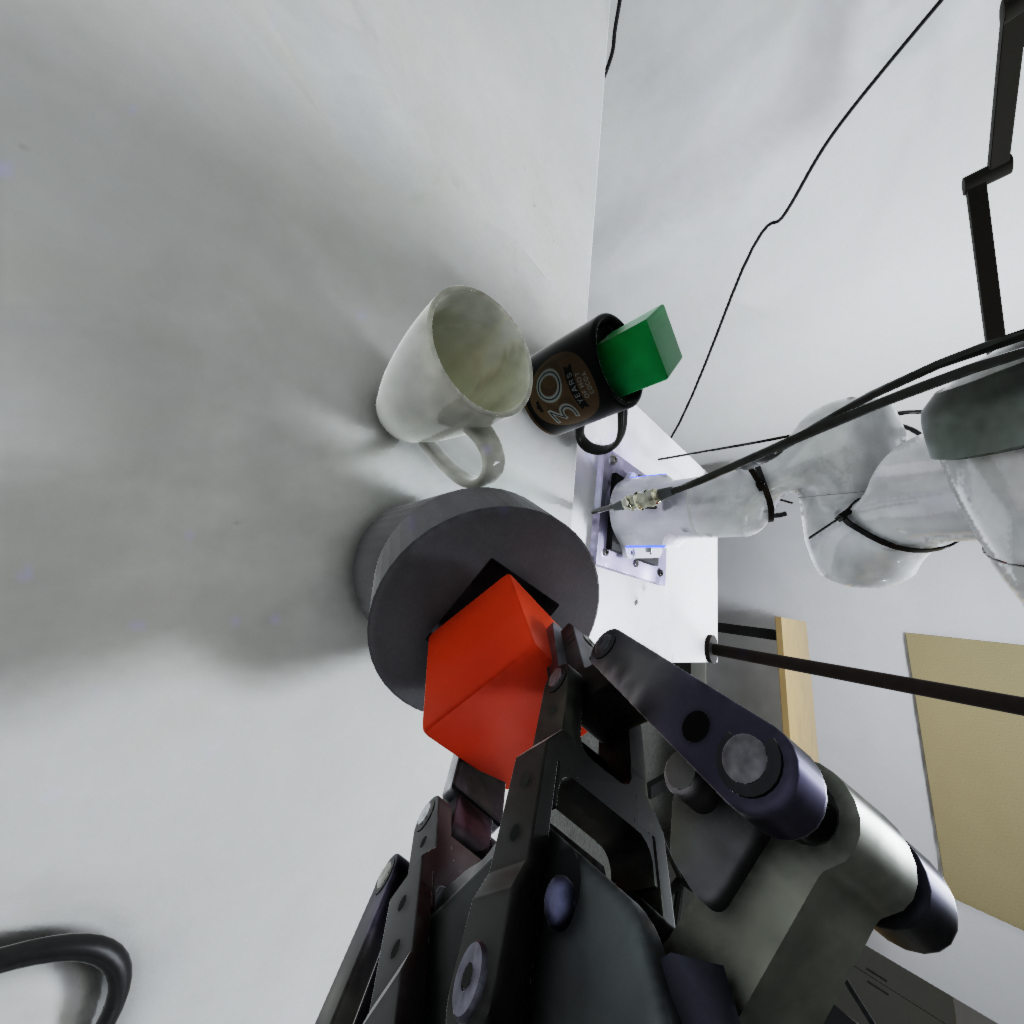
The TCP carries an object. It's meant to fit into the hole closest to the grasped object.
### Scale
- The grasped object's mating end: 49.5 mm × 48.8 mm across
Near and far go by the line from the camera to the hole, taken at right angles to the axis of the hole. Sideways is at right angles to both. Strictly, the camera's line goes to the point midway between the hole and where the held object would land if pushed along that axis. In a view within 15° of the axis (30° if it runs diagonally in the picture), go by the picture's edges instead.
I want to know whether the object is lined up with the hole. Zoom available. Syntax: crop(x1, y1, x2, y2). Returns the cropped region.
crop(340, 500, 620, 780)
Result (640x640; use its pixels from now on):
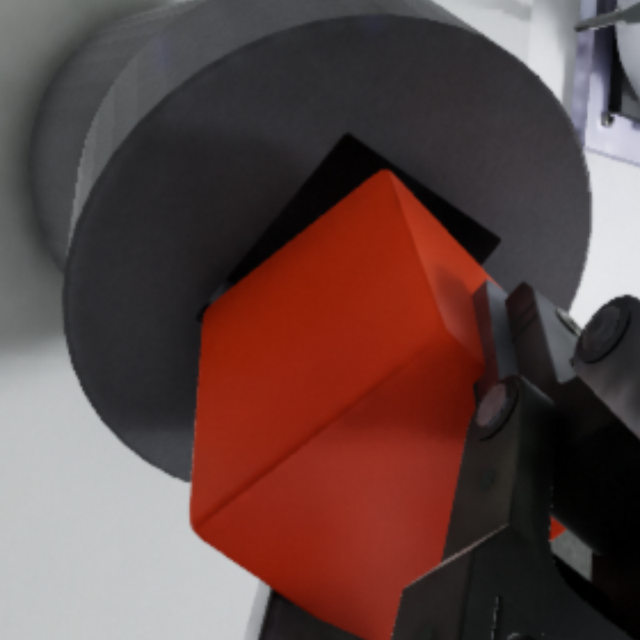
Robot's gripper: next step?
Swing the object's back end 8 deg right, pivoting on its leading end. Roll it 10 deg counterclockwise, as seen from its back end. Shift the object 1.1 mm right and 2.0 mm closer to the camera. Then push it straight in.
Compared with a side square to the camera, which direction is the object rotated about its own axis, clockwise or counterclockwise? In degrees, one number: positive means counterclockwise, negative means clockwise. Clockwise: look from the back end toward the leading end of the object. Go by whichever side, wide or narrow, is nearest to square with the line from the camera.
28
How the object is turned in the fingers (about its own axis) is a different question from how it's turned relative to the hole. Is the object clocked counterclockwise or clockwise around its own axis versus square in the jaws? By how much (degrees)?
11 deg clockwise
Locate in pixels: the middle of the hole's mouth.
[357, 277]
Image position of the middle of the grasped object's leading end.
[364, 305]
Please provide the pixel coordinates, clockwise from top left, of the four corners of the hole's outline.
[346, 131], [502, 239], [366, 405], [193, 319]
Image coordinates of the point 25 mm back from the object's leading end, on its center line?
[384, 392]
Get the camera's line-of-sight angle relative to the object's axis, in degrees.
39
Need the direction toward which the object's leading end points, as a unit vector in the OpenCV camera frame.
[-0.18, -0.31, 0.93]
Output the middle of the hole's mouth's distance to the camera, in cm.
18.2 cm
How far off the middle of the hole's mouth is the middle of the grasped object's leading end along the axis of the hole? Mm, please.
7.4 mm
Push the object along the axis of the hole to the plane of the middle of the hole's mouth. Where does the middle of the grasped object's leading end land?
[355, 285]
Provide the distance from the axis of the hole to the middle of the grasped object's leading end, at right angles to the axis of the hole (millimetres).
2.3
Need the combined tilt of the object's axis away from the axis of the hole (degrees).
8
